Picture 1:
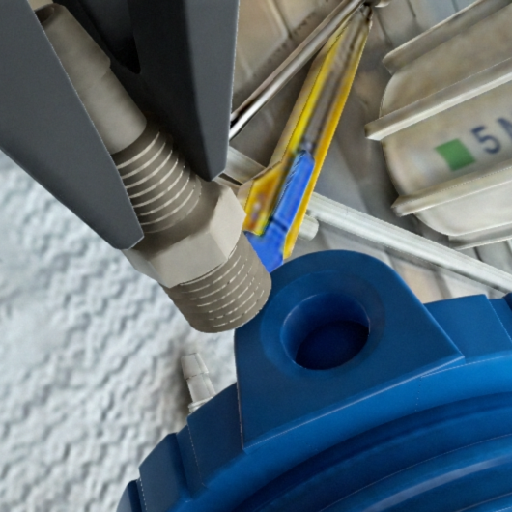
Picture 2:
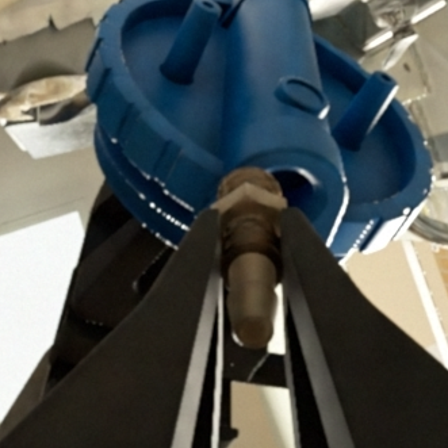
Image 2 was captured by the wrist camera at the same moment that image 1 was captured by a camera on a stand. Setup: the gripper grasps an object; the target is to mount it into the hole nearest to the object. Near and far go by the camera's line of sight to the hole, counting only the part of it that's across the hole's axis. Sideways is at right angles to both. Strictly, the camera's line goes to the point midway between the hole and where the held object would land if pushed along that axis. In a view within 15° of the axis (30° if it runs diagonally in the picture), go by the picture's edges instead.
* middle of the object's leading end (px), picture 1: [230, 300]
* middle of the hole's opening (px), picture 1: [322, 323]
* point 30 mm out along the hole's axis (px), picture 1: [261, 190]
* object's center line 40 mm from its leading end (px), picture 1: [62, 55]
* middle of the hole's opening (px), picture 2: [284, 199]
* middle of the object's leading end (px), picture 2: [249, 194]
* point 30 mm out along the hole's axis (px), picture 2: [292, 304]
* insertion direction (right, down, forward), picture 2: [0.04, -0.53, 0.85]
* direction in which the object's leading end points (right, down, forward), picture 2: [0.03, -0.31, 0.95]
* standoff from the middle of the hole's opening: 0.8 cm
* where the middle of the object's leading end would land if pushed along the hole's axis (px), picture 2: [249, 170]
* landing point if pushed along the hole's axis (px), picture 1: [248, 330]
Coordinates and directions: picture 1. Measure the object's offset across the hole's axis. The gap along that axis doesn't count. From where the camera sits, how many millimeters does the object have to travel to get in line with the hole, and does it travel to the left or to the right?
10 mm, to the right
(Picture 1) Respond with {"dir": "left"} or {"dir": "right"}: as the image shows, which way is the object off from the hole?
{"dir": "left"}
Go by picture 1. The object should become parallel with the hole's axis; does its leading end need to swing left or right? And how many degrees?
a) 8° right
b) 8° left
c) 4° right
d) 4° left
d
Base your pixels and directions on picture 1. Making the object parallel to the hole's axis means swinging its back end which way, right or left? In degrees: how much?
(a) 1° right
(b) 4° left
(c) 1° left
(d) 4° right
d
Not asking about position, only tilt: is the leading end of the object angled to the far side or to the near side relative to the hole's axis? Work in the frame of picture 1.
near side
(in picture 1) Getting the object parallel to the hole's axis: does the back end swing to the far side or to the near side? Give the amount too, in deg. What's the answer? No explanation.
near side, 13°
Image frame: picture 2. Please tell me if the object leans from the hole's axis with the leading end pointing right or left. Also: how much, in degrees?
left, 2°
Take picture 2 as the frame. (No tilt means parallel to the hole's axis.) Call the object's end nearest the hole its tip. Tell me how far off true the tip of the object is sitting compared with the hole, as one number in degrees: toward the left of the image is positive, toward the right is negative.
2°
